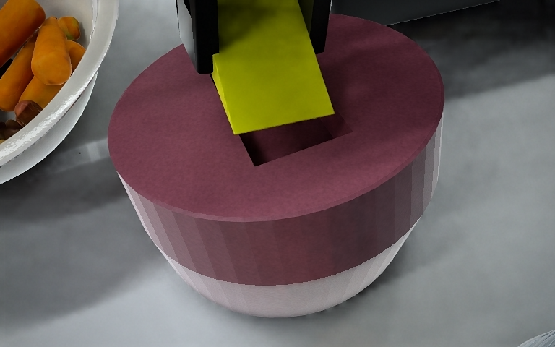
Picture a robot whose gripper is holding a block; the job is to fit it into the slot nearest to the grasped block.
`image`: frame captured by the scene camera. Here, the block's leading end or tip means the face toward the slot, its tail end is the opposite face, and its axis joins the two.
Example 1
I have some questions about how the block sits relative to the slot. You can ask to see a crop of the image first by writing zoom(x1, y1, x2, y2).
zoom(120, 0, 440, 320)
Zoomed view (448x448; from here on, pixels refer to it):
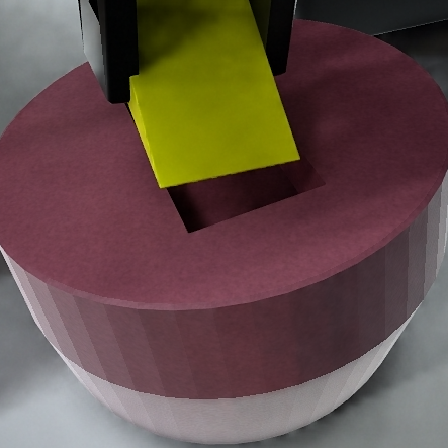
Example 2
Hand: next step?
Tilt the block's tail end 10° to the left and 8° further from the camera, pivoting on its leading end. Move the block 2.8 mm to the right and 2.4 mm nearer to the camera. Then push it straight in.
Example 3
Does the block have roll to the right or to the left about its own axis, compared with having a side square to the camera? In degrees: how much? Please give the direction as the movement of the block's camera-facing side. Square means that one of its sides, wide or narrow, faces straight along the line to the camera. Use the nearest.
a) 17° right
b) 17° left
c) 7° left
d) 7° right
a
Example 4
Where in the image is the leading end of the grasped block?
[188, 81]
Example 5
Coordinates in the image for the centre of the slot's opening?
[211, 131]
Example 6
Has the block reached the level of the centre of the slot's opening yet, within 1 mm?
no
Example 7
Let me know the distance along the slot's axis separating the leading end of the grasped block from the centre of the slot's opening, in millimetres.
12.7
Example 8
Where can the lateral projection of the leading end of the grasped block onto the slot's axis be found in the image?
[202, 84]
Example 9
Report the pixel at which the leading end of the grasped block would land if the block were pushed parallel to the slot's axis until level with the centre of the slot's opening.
[198, 128]
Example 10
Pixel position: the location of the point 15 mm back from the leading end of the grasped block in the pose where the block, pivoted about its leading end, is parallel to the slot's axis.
[176, 20]
